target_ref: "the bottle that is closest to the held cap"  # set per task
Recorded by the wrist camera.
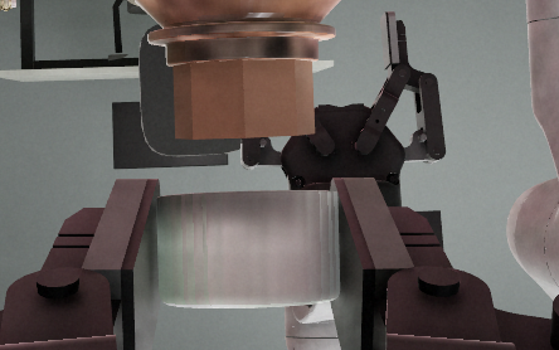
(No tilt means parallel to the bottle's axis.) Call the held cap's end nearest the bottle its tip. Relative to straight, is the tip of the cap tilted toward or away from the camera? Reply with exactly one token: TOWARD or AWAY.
AWAY
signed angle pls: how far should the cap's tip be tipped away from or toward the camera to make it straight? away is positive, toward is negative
-7°
